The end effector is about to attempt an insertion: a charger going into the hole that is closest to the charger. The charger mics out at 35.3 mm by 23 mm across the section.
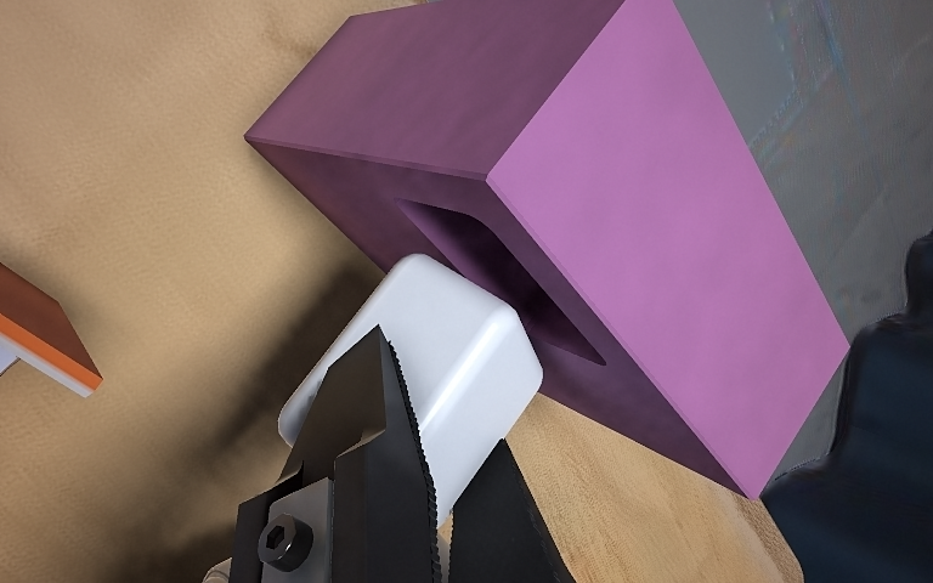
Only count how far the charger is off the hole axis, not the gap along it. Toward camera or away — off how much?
14.3 mm away from the camera.
